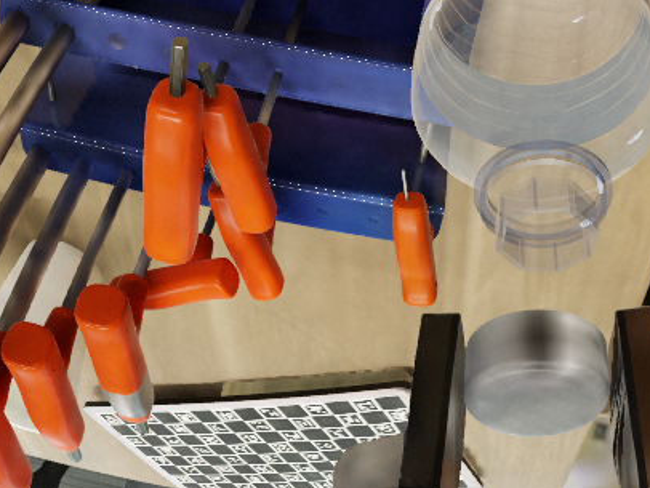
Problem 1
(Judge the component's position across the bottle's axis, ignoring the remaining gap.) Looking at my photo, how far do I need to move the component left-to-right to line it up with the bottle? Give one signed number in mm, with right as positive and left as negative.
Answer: +3.0 mm
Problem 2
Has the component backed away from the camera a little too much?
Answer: Yes
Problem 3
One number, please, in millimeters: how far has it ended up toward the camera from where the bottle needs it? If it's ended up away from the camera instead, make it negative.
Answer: -2.0 mm
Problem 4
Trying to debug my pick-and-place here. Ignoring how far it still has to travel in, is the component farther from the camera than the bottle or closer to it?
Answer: Farther
